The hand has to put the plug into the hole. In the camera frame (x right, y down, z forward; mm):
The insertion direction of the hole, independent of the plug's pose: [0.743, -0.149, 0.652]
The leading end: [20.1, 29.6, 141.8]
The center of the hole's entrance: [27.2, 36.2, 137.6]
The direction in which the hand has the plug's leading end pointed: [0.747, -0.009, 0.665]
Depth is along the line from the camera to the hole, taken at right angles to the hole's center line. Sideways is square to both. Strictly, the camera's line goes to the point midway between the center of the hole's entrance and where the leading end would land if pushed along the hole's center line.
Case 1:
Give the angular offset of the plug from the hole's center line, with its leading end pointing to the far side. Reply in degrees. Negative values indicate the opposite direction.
4

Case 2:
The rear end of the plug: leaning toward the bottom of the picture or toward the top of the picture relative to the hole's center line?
up

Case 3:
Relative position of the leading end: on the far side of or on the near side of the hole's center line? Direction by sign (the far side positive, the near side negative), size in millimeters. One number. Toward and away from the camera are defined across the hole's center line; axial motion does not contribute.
3.5

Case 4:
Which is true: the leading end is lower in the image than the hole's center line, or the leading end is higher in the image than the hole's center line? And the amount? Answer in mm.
higher, 9.8 mm
